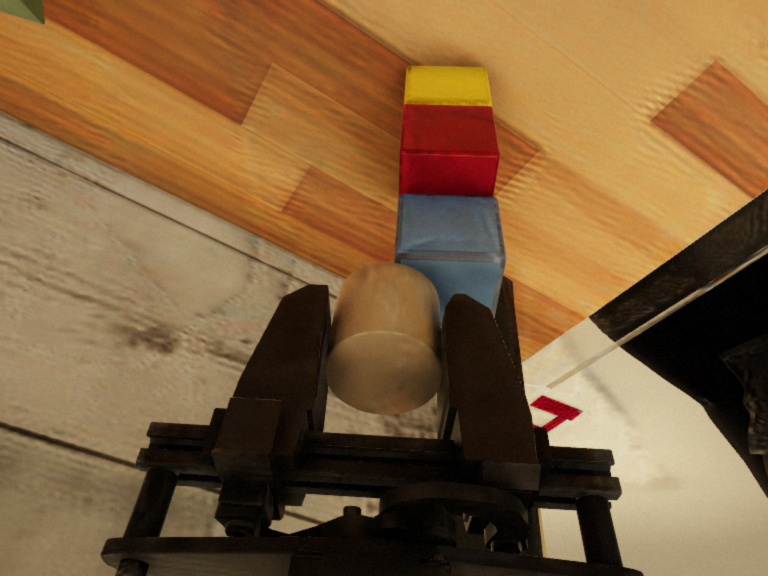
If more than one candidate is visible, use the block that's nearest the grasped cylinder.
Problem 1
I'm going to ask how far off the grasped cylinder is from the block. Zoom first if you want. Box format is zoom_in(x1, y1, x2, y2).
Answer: zoom_in(170, 100, 600, 530)
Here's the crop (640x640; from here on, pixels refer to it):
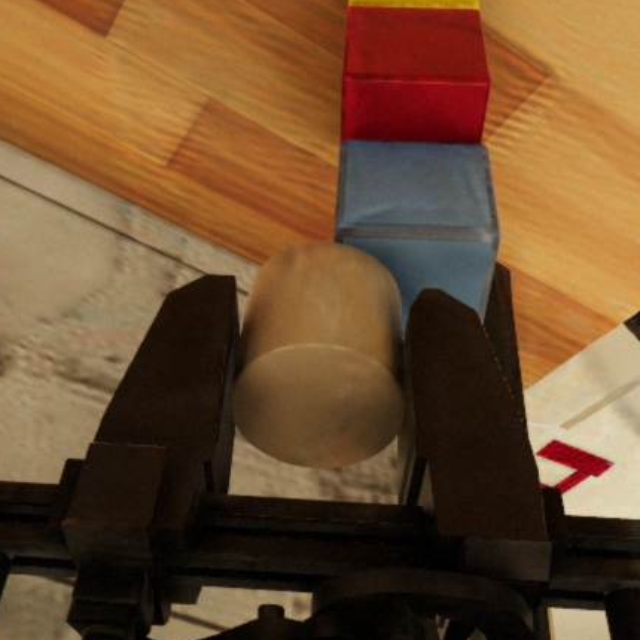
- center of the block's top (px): x=411, y=289
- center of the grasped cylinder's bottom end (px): x=324, y=303
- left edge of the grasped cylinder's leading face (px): x=248, y=301
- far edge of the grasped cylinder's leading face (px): x=325, y=359
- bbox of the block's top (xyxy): [332, 229, 502, 342]
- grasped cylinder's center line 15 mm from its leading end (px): x=321, y=355
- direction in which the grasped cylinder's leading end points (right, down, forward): [0.05, -0.60, 0.80]
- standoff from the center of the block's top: 2 mm
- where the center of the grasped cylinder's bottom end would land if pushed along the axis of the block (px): x=325, y=294
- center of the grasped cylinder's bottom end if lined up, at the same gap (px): x=411, y=298
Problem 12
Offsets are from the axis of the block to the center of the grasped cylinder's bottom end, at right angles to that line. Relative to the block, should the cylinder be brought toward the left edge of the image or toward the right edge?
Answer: It should be brought toward the right edge.
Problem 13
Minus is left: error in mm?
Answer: -17 mm
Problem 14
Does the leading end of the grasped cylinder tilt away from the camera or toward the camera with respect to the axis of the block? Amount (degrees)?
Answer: 8° away
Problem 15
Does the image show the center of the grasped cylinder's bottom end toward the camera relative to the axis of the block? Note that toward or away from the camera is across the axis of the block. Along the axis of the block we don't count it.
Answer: no
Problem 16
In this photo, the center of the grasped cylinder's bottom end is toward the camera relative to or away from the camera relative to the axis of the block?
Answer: away
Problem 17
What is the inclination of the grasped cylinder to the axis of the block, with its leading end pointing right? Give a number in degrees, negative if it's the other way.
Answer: -1
